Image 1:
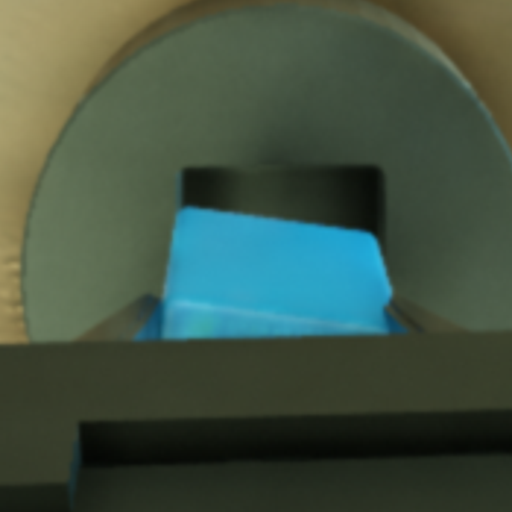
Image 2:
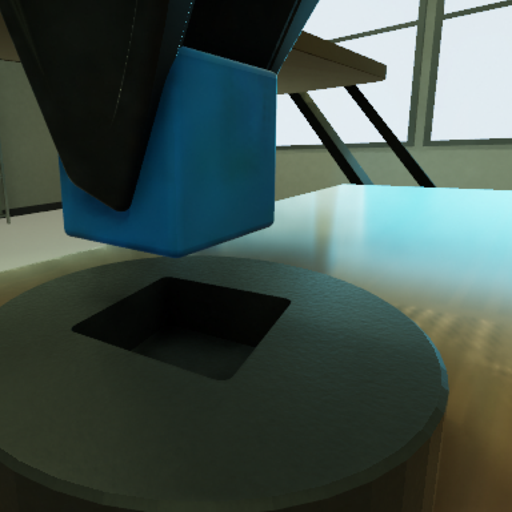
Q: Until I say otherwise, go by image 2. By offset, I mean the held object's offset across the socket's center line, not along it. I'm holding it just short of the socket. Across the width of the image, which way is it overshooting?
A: To the left.
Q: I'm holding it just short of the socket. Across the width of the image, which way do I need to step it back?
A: To the right.
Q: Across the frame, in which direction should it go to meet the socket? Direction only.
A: right
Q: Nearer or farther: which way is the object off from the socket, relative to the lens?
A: Nearer
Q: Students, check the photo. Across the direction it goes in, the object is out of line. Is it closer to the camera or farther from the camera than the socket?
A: Closer
